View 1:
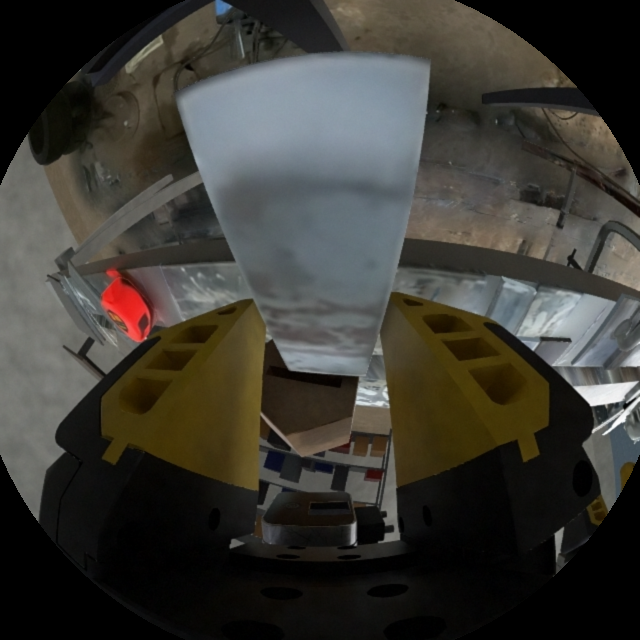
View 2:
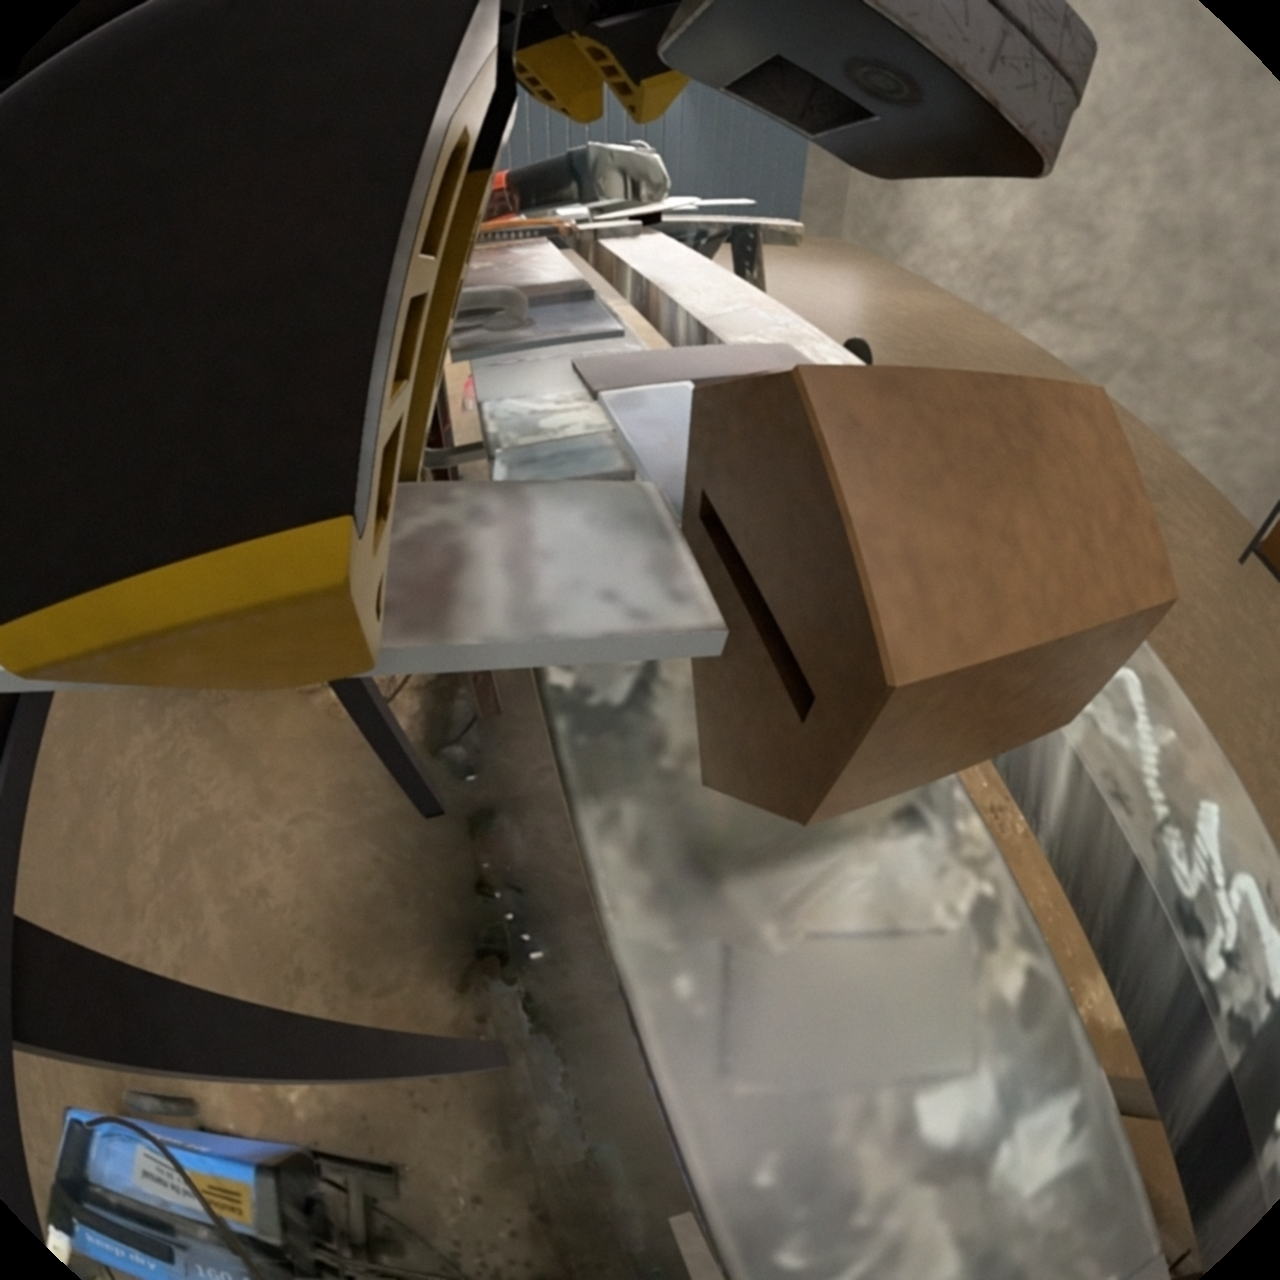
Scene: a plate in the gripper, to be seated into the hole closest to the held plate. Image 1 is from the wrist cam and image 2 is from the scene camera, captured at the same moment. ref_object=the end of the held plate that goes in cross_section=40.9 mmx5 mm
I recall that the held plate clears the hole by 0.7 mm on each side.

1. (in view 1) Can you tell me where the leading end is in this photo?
[327, 370]
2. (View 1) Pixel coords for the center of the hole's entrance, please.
[303, 376]
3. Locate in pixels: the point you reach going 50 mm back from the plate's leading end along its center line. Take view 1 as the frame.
[321, 317]
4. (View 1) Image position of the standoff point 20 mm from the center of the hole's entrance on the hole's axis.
[297, 356]
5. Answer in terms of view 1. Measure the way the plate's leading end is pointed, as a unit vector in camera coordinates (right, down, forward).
[0.07, 0.54, 0.84]
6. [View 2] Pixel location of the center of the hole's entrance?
[747, 590]
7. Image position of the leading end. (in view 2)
[687, 555]
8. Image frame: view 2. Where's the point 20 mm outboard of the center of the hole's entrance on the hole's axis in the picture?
[610, 614]
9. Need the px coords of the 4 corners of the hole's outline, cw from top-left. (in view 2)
[702, 486], [815, 697], [802, 725], [698, 516]
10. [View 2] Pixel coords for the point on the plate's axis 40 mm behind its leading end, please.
[428, 561]
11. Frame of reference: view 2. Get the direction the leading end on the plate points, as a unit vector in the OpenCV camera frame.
[0.96, -0.05, 0.27]
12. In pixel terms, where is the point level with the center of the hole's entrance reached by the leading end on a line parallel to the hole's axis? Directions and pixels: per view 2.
[715, 551]
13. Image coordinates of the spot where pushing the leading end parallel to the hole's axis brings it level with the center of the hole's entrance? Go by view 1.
[327, 374]
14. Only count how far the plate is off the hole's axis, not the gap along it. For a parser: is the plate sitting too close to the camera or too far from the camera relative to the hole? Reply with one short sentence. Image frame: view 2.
It is too far from the camera.
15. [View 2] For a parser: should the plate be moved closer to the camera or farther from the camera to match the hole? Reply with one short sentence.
It should be moved closer to the camera.
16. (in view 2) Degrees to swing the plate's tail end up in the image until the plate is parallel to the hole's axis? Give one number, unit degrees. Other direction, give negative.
-8
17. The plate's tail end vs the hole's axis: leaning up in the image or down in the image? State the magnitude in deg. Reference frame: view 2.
Up, 8 degrees
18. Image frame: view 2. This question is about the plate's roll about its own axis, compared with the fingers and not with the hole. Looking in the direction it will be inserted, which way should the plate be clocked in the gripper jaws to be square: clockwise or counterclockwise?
Counterclockwise
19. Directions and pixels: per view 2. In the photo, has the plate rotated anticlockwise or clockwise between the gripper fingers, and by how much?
It has rotated 7° clockwise between the fingers.
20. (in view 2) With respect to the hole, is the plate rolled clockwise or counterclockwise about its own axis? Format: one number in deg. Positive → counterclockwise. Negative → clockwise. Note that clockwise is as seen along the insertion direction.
6
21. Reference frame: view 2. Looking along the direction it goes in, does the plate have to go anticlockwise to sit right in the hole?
No
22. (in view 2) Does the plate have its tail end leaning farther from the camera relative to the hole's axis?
No
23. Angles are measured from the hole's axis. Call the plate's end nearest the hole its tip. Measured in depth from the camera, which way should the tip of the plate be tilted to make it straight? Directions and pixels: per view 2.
Toward the camera
